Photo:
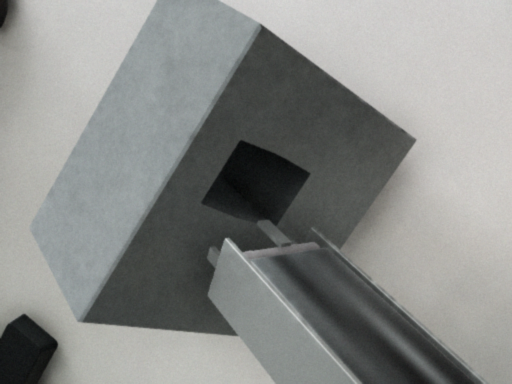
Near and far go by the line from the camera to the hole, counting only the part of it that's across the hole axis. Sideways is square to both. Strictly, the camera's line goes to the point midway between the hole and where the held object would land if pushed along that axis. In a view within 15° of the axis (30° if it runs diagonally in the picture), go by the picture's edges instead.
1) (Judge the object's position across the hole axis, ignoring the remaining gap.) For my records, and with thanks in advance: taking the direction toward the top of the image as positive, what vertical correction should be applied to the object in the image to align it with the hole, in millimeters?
+9.0 mm
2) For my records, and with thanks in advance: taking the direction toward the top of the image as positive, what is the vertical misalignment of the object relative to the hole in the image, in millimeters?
-9.0 mm
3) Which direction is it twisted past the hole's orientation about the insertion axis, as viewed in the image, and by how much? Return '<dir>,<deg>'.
counterclockwise,21
